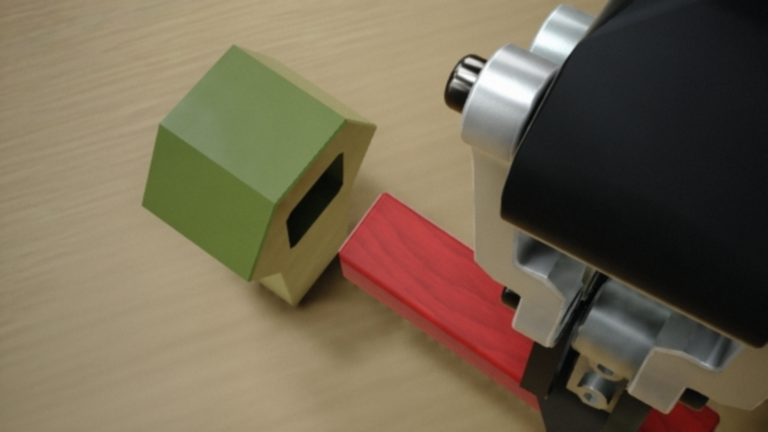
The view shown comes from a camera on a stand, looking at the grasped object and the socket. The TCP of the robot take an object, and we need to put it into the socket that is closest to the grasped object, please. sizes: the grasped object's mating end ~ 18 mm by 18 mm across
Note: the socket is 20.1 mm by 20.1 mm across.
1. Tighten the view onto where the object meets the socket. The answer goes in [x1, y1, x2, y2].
[210, 50, 580, 420]
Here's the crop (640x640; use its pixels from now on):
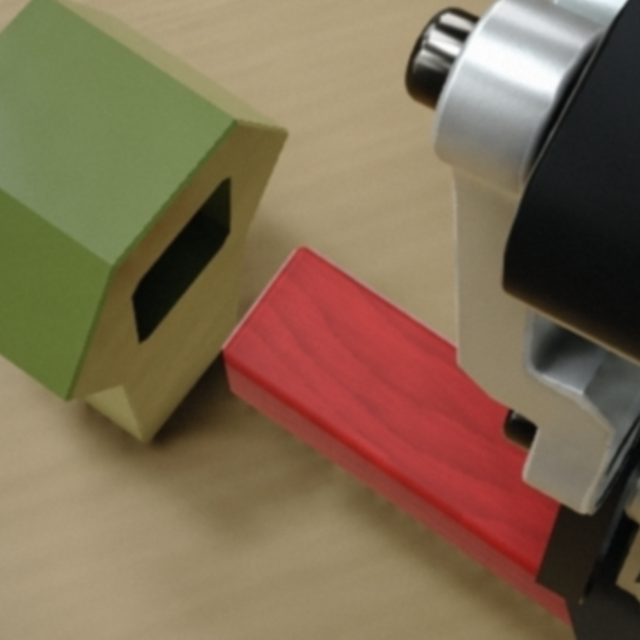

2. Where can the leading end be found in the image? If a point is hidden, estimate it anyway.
[260, 314]

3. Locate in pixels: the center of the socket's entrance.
[183, 262]

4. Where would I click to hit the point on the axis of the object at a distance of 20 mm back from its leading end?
[391, 403]

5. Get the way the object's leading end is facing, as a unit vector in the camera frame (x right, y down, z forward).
[-0.82, -0.55, 0.17]

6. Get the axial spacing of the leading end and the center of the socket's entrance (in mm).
12.1

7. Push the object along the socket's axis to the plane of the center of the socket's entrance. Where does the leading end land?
[183, 261]

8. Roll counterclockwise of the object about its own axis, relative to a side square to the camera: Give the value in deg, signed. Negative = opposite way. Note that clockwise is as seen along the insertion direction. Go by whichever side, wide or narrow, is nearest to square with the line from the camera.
-12

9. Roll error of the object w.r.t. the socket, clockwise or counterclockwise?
Counterclockwise

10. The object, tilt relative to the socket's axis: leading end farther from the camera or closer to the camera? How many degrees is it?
1° closer
